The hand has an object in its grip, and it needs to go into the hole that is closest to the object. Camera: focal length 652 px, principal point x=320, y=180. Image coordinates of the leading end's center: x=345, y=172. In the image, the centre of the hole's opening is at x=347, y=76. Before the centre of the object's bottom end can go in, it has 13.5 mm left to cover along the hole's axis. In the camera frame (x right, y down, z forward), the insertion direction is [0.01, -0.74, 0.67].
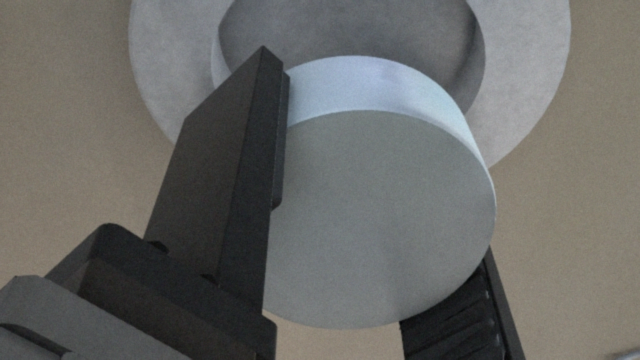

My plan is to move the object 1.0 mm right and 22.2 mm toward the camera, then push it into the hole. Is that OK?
Not yet. Swing the object's back end 4 degrees left and 12 degrees away from the camera, pivoting on its leading end. Then make that move, and slide it straight in.
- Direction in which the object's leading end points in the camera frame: [-0.05, -0.58, 0.81]
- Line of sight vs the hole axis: 39 degrees
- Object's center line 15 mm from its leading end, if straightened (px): x=346, y=214
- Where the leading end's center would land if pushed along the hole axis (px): x=345, y=137
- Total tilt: 13 degrees
